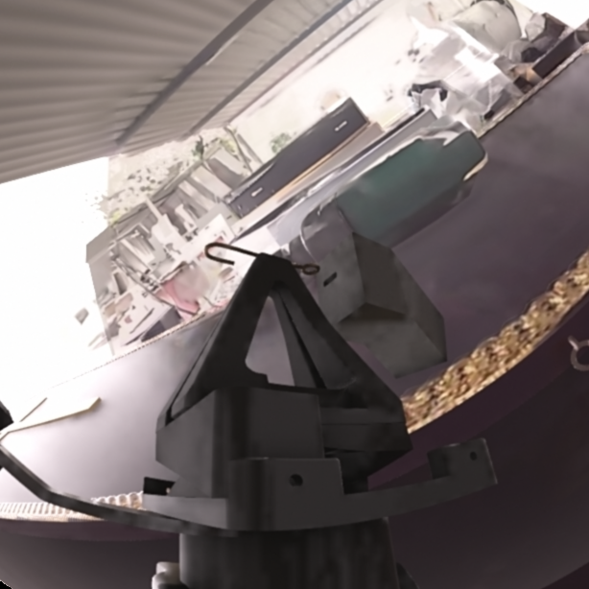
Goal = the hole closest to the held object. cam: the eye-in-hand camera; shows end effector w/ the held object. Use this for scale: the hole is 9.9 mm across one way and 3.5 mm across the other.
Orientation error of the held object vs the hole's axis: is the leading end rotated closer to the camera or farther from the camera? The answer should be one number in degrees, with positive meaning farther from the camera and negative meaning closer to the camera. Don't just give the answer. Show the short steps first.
Leading end at (319, 270)
50 mm back along its center line: (207, 243)
If it were straight, that would be at (214, 227)
The difference has a component of 1.8 px farther from the camera
At about 0.62 px/mm, that's 1.8 / 0.62 = 2.9 mm
Its back end leans asin(2.9 / 50) = 3° that way, so its leading end points closer to the camera
So: -3

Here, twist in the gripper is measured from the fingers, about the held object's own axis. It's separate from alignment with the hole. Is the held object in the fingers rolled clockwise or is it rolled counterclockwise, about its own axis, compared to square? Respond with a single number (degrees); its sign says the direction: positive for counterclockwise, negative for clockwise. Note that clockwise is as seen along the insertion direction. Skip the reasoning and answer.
-1

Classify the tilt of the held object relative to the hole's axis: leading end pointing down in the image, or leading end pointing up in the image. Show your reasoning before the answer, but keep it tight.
Leading end at (319, 270)
50 mm back along its center line: (207, 243)
If it were straight, that would be at (214, 227)
The difference has a component of 17.5 px down in the image
At about 2.52 px/mm, that's 17.5 / 2.52 = 6.9 mm
Its back end leans asin(6.9 / 50) = 8° that way, so its leading end points up in the image
So: Up

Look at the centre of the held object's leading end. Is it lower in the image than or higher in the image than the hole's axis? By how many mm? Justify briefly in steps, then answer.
Leading end at (319, 270), hole at (330, 279)
Gap along the axis ≈ 6.6 mm
Pushed straight in, it lands at (331, 275)
Its miss has a component of 4.1 px up in the image
Scale that way ≈ 2.22 px/mm
Offset = 4.1 / 2.22 = 1.8 mm
So: Higher, 1.8 mm

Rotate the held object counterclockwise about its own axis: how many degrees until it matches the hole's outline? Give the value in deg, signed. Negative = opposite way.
2
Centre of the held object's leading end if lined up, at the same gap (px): (318, 275)
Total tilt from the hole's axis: 9°
